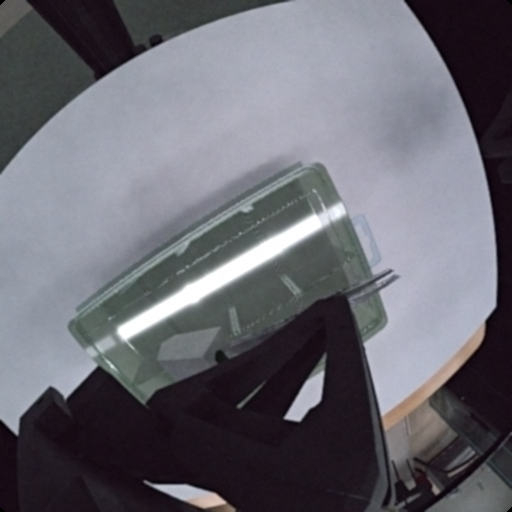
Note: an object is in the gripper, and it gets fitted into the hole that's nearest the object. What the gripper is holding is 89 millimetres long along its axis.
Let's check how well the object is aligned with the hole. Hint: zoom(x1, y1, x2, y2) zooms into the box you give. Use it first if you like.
zoom(190, 300, 290, 400)
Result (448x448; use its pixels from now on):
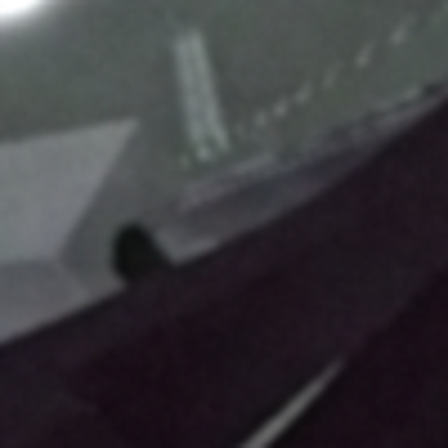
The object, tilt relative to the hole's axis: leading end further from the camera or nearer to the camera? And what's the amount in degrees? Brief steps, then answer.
If it were straight, the object would be seen about 48° from end-on
It's seen about 64° from end-on
Its tail end leans 64 - 48 = 16° further from the camera, so its leading end points nearer to the camera
Answer: 16 deg nearer
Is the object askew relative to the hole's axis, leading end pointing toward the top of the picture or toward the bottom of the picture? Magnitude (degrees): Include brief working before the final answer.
Leading end at [156, 233]
20 mm back along its center line: [319, 168]
If it were straight, that would be at [307, 212]
The difference has a component of 43.4 px toward the top of the picture
At about 9.74 px/mm, that's 43.4 / 9.74 = 4.5 mm
Its tail end leans asin(4.5 / 20) = 13° that way, so its leading end points toward the bottom of the picture
Answer: 13 deg down
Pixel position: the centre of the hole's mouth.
[145, 268]
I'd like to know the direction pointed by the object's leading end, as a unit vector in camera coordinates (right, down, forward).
[-0.88, 0.45, 0.17]
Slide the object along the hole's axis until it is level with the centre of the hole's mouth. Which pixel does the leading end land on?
[135, 235]
